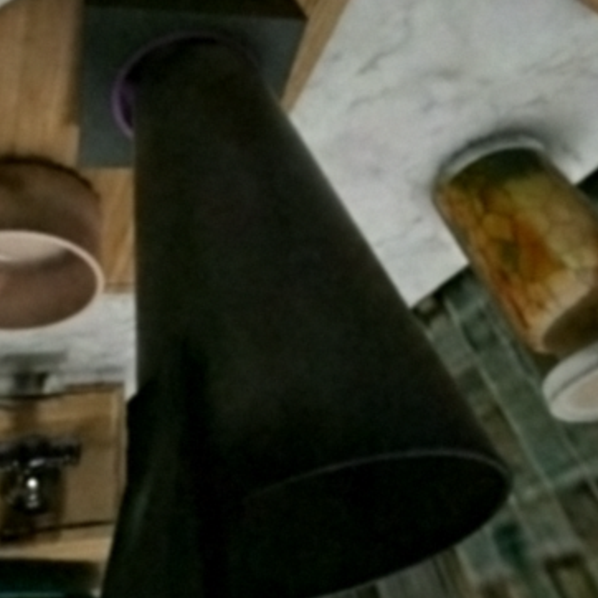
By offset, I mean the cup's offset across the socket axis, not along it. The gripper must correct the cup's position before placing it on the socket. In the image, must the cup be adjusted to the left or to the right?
To the left
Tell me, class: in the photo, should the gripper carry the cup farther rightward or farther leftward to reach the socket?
It should carry it farther leftward.
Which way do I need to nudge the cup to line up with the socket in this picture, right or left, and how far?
Left, 5.0 mm
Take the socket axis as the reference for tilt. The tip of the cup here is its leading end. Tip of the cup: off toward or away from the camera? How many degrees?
Away, 3°
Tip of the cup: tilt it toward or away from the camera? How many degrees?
Toward, 3°
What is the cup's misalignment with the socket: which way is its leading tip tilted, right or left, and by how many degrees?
Left, 3 degrees
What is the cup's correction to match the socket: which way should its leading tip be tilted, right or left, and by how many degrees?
Right, 3 degrees
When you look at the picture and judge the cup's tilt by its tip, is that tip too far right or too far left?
The tip is too far left.
